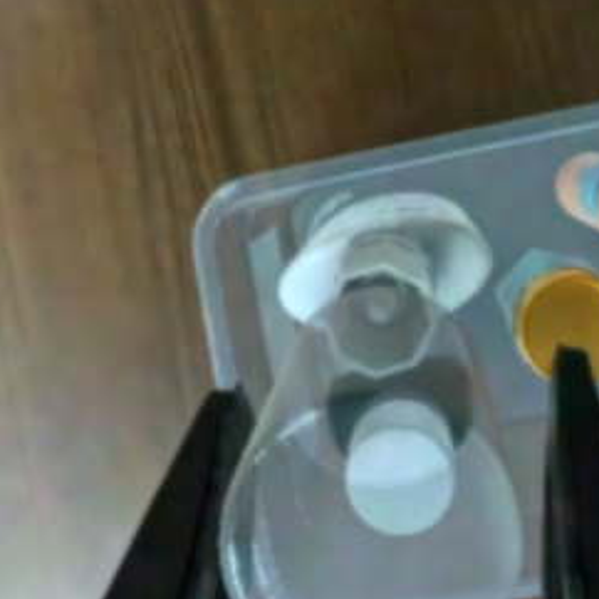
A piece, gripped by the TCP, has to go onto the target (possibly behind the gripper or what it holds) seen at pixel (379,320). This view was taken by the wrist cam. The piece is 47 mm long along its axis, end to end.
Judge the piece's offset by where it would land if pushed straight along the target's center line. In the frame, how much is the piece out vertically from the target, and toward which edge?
2.6 mm, toward the top edge
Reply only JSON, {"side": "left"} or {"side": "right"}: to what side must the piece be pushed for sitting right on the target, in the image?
{"side": "left"}
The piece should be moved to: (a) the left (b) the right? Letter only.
a
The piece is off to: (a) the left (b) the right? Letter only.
b
